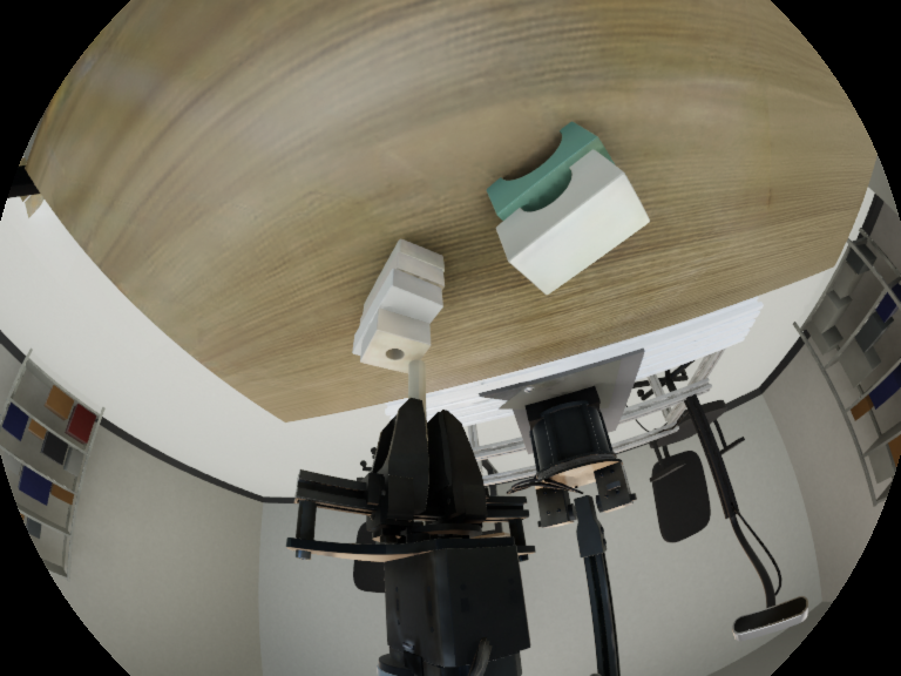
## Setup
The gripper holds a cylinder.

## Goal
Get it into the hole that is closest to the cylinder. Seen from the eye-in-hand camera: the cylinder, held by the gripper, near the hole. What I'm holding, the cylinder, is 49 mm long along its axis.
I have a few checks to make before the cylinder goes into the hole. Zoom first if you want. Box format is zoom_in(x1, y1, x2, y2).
zoom_in(340, 320, 460, 440)
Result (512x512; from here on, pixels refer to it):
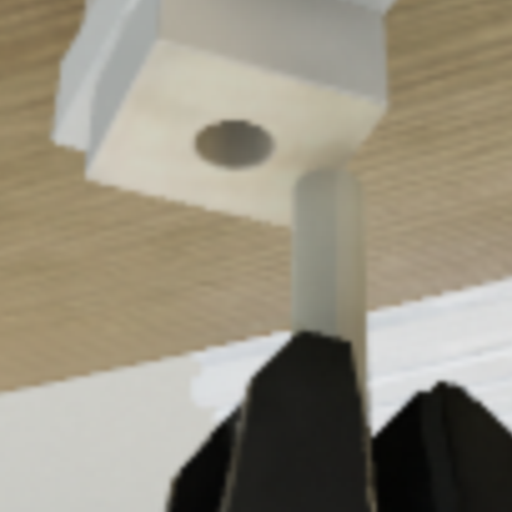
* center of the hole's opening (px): [234, 146]
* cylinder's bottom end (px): [328, 190]
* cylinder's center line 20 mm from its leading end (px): [329, 326]
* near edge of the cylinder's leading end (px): [329, 167]
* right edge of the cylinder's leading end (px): [363, 190]
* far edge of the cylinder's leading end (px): [327, 212]
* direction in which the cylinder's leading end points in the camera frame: [-0.07, -0.72, 0.69]
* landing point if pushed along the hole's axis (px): [327, 164]
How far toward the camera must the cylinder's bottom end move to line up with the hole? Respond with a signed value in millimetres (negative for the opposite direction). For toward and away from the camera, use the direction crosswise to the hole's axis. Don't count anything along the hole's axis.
3.8
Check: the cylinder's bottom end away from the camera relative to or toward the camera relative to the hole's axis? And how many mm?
away, 3.8 mm
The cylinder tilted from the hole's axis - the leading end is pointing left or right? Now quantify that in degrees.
right, 1°
